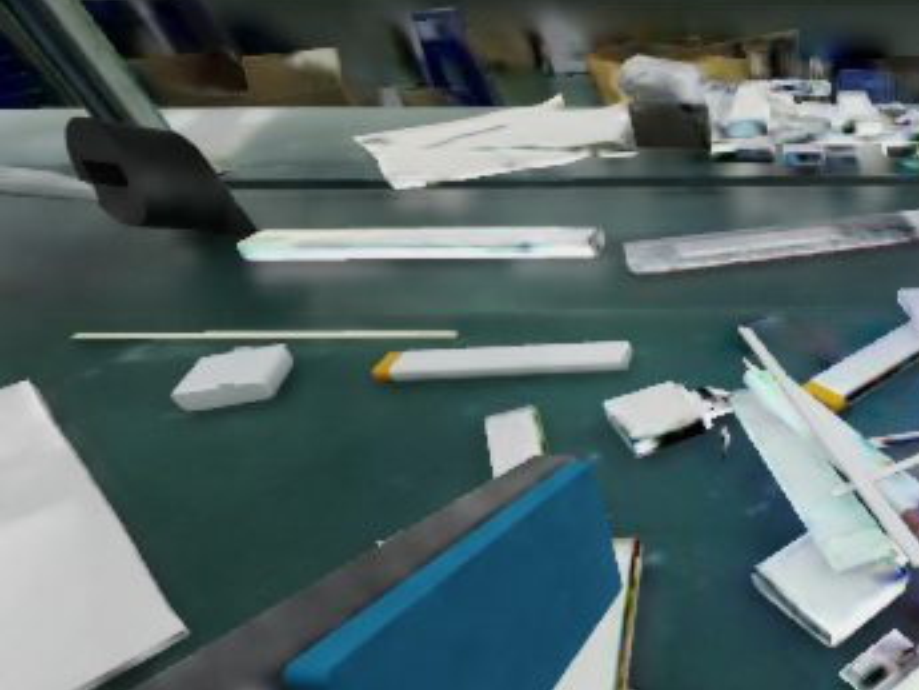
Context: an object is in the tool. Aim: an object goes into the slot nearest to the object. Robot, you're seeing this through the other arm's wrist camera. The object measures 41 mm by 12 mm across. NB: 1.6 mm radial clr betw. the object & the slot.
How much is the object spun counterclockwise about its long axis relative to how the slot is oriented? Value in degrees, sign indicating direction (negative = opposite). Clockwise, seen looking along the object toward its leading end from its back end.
-8
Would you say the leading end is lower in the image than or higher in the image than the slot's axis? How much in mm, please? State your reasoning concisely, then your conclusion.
Leading end at (74,187), slot at (105,173)
Gap along the axis ≈ 27.0 mm
Pushed straight in, it lands at (125,191)
Its miss has a component of 18.9 px down in the image
Scale that way ≈ 1.73 px/mm
Offset = 18.9 / 1.73 = 10.9 mm
Final answer: lower, 10.9 mm
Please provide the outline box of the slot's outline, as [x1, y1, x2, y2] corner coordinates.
[82, 160, 128, 187]
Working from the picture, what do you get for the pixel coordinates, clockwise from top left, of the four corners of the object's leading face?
(49,170), (93,185), (100,204), (57,189)
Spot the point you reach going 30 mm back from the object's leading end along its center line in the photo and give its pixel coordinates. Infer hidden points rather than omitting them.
(10,181)
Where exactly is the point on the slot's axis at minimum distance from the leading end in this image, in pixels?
(52,168)
